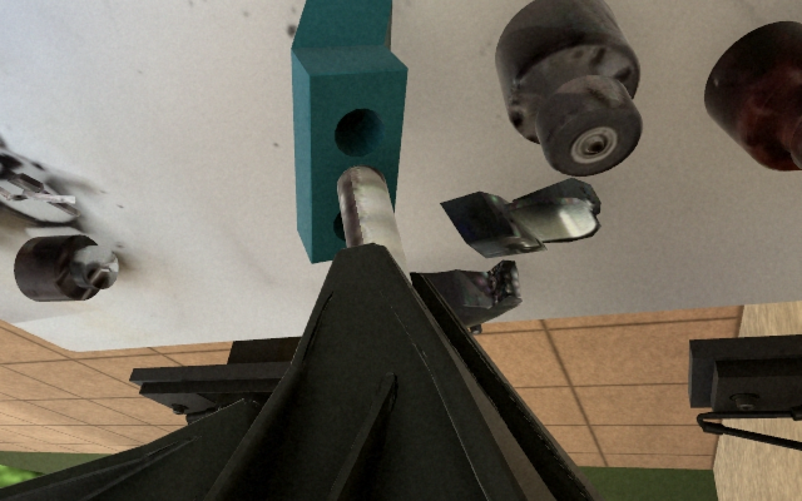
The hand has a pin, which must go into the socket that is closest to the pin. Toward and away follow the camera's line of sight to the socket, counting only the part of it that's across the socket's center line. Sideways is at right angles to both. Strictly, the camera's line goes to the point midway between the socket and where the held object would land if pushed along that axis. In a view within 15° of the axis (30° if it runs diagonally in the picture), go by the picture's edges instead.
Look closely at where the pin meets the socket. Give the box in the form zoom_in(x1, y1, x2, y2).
zoom_in(240, 50, 480, 290)
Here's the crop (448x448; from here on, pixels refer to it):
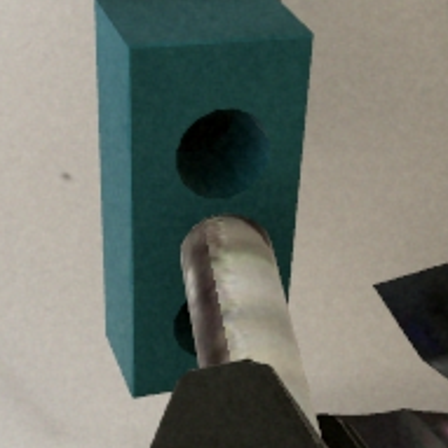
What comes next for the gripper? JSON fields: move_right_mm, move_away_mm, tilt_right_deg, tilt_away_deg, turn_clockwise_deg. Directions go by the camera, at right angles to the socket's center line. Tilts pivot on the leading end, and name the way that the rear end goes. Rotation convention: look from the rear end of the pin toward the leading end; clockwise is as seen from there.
{"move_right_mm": 6.6, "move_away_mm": -2.3, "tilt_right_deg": 13, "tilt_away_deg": -4, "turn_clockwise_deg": 0}
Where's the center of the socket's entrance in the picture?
(223, 155)
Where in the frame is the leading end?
(224, 243)
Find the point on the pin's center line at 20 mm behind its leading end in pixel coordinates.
(247, 352)
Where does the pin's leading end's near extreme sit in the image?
(202, 213)
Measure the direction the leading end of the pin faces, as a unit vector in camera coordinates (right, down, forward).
[-0.19, -0.74, 0.64]
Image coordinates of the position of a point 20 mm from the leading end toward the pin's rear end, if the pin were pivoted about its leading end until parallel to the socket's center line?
(277, 327)
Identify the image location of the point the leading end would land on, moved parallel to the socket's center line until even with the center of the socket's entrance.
(192, 192)
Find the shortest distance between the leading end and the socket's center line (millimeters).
7.0 mm
